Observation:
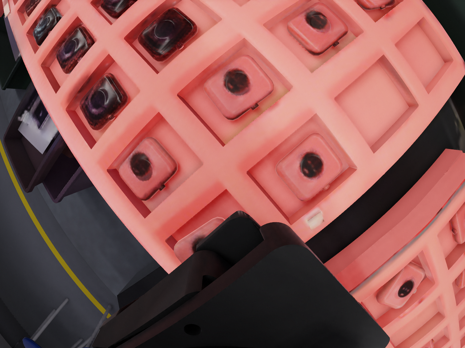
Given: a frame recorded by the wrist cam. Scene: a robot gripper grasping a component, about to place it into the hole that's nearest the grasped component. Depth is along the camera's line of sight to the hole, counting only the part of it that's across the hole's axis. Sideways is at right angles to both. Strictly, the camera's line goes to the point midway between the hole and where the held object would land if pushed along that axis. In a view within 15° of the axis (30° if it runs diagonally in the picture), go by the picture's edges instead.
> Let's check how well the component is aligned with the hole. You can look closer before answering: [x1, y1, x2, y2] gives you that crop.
[120, 148, 320, 348]
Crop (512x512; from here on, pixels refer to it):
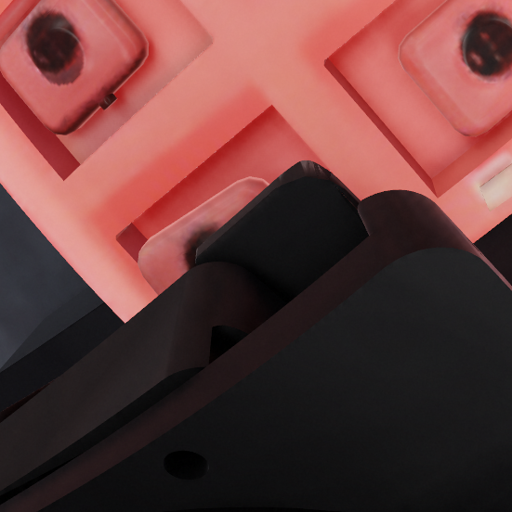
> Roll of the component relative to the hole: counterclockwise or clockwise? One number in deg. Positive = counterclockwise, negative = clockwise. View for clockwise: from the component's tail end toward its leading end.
-6
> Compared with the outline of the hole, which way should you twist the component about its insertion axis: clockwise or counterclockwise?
Twist it counterclockwise.
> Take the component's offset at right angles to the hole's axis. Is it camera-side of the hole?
No.
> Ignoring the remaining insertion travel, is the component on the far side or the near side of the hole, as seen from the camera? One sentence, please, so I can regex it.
It is on the far side.
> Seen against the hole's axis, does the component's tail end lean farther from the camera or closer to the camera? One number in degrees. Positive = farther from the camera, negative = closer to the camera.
-5
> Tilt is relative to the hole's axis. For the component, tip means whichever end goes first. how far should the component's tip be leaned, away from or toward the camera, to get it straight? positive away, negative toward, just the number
-5°
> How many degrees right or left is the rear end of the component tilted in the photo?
4° right.
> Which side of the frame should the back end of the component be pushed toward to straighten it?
Left
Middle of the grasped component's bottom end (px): [232, 259]
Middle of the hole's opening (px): [245, 239]
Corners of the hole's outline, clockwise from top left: [112, 237], [271, 103], [389, 235], [224, 350]
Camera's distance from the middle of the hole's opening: 16.2 cm
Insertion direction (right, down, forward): [0.08, -0.13, 0.99]
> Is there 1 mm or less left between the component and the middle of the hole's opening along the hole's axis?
No
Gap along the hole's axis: 9 mm
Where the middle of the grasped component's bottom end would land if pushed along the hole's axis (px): [237, 246]
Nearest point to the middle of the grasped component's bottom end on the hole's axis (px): [240, 253]
